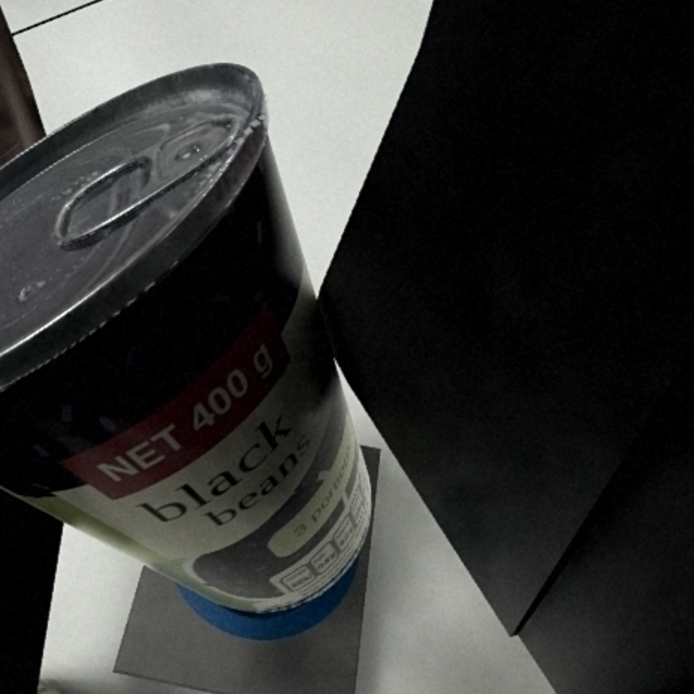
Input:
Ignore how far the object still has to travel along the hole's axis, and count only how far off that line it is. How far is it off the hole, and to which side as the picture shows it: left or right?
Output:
1 mm to the left

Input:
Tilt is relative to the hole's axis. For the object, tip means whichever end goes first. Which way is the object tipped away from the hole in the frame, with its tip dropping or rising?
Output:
dropping

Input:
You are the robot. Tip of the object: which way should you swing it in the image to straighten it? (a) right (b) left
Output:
b
